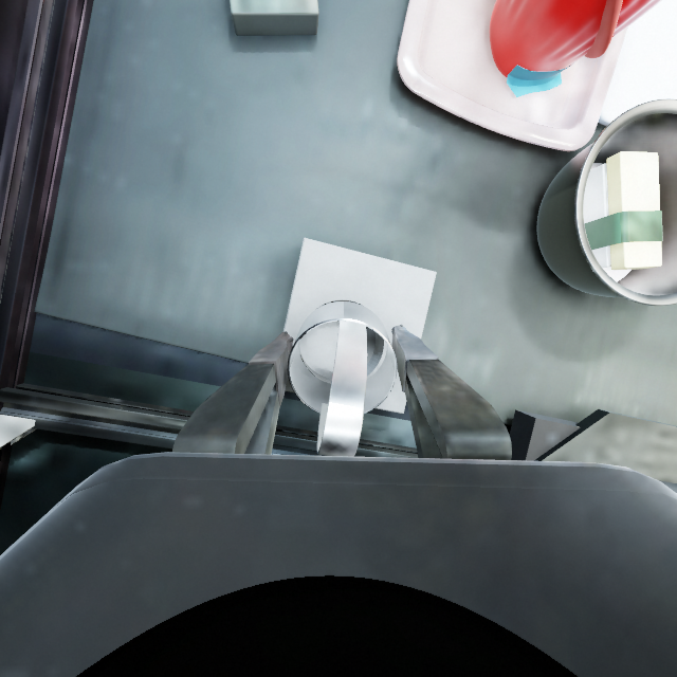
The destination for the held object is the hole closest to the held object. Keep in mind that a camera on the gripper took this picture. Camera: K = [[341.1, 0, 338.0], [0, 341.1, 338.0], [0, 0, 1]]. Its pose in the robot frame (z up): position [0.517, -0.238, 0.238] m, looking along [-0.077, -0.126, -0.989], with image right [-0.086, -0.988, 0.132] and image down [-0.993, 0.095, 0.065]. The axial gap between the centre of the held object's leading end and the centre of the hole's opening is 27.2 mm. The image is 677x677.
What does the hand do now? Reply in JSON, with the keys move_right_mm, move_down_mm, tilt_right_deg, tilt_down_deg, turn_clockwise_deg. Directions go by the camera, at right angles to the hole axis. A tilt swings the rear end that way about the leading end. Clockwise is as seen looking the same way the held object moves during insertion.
{"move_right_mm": 3.8, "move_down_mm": 0.5, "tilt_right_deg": 9, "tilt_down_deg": -17, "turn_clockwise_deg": 0}
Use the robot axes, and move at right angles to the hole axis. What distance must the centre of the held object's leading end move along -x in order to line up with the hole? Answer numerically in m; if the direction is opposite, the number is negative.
0.0008
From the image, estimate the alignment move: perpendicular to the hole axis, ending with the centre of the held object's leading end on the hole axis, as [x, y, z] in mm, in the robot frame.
[-0.8, -3.8, 0.0]
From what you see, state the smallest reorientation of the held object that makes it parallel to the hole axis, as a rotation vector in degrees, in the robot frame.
[10, 16, 0]
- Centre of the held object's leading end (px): (342, 345)
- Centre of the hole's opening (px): (342, 342)
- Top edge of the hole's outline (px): (342, 299)
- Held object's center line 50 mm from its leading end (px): (341, 391)
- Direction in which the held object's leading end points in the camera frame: [0.02, -0.35, 0.94]
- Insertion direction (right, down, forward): [-0.13, -0.06, 0.99]
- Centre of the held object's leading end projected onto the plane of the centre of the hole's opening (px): (336, 342)
